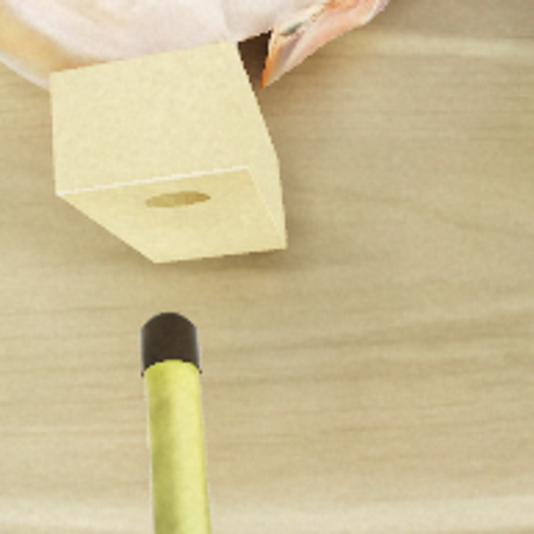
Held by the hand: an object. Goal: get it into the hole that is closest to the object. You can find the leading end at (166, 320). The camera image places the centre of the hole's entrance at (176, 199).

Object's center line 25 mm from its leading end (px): (168, 420)
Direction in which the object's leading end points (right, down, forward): [0.02, -0.83, 0.56]
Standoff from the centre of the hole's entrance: 27.6 mm
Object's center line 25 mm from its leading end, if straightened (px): (174, 429)
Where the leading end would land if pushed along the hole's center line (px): (158, 204)

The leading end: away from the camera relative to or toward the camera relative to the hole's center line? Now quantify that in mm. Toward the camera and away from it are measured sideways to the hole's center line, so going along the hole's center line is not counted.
Unclear from this view: somewhere between 1.0 mm away and 12.0 mm away. A closer look or another angle would help.

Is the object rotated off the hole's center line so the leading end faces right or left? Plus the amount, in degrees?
2° right

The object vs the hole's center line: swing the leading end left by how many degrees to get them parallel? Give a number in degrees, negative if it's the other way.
2

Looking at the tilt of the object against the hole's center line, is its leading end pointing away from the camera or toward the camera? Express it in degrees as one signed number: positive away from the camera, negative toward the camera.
24

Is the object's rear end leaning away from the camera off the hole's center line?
No

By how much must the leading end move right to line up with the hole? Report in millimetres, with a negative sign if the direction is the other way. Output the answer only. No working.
4.2

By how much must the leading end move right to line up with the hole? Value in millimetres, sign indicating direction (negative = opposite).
4.2
